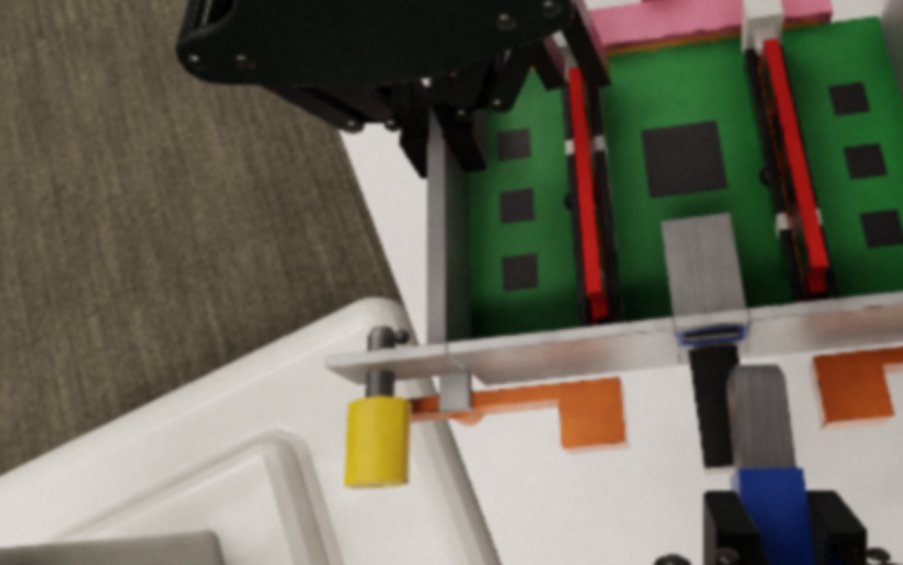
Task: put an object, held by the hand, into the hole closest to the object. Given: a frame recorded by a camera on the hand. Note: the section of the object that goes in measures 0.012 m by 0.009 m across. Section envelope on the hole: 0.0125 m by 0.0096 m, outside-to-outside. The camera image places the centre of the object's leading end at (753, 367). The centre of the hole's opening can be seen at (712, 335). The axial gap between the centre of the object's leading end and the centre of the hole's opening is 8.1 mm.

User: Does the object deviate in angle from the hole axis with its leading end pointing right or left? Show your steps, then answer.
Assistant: Leading end at (753, 367)
30 mm back along its center line: (769, 506)
If it were straight, that would be at (776, 506)
The difference has a component of 7.4 px left
At about 4.7 px/mm, that's 7.4 / 4.7 = 1.6 mm
Its rear end leans asin(1.6 / 30) = 3° that way, so its leading end points right
So: right

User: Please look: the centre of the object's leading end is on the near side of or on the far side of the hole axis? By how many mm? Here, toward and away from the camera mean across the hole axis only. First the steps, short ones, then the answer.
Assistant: Leading end at (753, 367), hole at (712, 335)
Gap along the axis ≈ 8.1 mm
Pushed straight in, it lands at (748, 333)
Its miss has a component of 2.1 px to the far side
Scale that way ≈ 1.05 px/mm
Offset = 2.1 / 1.05 = 2.0 mm
So: far side, 2.0 mm

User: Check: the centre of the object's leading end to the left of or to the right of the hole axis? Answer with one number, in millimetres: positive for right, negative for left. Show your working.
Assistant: Leading end at (753, 367), hole at (712, 335)
Gap along the axis ≈ 8.1 mm
Pushed straight in, it lands at (748, 333)
Its miss has a component of 35.6 px right
Scale that way ≈ 4.27 px/mm
Offset = 35.6 / 4.27 = 8.3 mm
So: 8.3

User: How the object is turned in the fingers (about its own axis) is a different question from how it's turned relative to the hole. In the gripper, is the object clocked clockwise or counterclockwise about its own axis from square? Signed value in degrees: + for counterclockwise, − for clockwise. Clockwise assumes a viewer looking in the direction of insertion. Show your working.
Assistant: Across its leading end, its midline runs from (730, 368) to (777, 367)
Square in the fingers, that would run from (730, 367) to (777, 367)
So it's rolled about 0°
So: 0

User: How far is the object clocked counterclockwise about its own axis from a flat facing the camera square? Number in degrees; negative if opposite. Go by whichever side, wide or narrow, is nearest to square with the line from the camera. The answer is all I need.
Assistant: -12

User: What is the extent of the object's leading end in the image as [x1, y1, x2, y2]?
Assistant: [727, 363, 781, 372]

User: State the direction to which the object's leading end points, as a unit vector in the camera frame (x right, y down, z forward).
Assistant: [-0.01, -0.88, 0.48]

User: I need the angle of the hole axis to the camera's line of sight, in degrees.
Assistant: 76°
